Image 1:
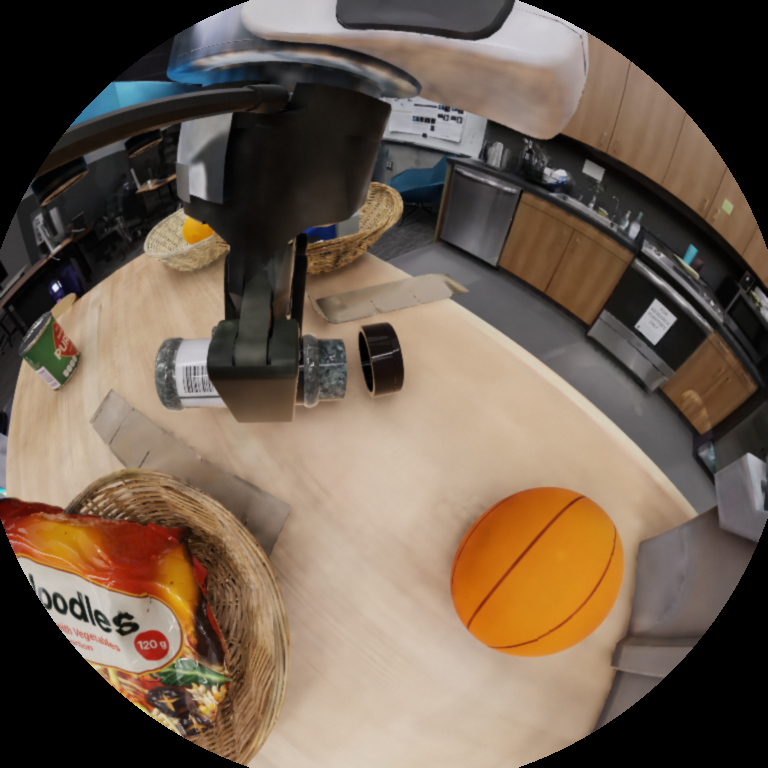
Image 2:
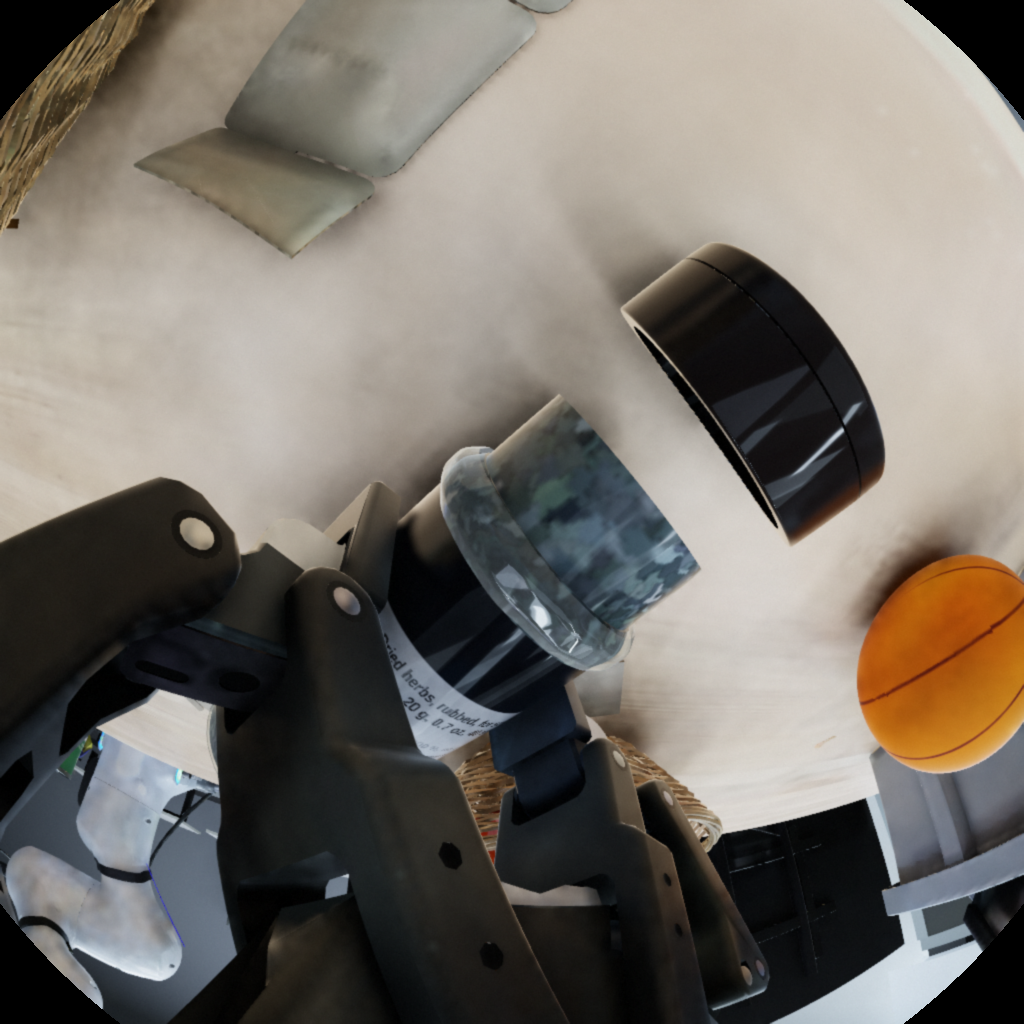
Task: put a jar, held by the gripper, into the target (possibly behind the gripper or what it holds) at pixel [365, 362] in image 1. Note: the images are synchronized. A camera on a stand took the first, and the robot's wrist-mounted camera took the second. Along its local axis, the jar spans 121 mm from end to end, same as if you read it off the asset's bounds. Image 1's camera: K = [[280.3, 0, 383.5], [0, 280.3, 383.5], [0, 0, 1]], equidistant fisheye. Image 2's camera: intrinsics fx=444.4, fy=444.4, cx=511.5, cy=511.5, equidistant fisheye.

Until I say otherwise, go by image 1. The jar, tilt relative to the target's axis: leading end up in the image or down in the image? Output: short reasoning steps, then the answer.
Leading end at (340, 369)
50 mm back along its center line: (266, 371)
If it were straight, that would be at (268, 383)
The difference has a component of 12.6 px up in the image
At about 1.51 px/mm, that's 12.6 / 1.51 = 8.3 mm
Its rear end leans asin(8.3 / 50) = 10° that way, so its leading end points down in the image
So: down
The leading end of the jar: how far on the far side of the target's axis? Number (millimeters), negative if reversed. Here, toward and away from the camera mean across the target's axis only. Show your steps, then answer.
Image 1: leading end at (340, 369), target at (365, 362)
Image 2: leading end at (631, 481), target at (708, 425)
Let g be the gap along the axis, d the offset away from image 1's camera, and s the offset downward in image 1
s ≈ 1.8 mm
In image 1 it looks 17.3 mm out along the axis: 0.99 g + 0.15 d = 17.3
In image 2 it looks 0.1 mm across the axis (down is positive): -0.96 d + 0.29 s = 0.1
Solving: g = 17.4 mm, d = 0.4 mm
So: +0.4
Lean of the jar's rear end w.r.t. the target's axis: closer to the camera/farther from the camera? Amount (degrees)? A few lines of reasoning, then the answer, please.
If it were straight, the jar would be seen about 87° from end-on
It's seen about 79° from end-on
Its rear end leans 87 - 79 = 8° closer to the camera, so its leading end points farther from the camera
So: 8 degrees closer
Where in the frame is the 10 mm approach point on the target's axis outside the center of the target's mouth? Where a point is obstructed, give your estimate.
(351, 364)
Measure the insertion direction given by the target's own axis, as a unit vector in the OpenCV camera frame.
[0.96, -0.19, 0.20]
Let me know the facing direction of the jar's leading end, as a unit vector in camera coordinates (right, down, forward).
[0.94, -0.03, 0.33]
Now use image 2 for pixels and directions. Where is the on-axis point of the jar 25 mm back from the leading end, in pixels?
(528, 564)
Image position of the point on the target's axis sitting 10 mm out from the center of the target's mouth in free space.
(663, 458)
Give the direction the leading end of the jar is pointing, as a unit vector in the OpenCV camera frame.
[0.75, -0.63, -0.22]
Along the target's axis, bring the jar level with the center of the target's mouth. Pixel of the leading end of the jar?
(708, 426)
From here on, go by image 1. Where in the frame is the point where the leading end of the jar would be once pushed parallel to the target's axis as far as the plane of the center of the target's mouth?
(365, 364)
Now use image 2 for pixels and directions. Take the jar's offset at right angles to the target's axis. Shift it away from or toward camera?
Toward
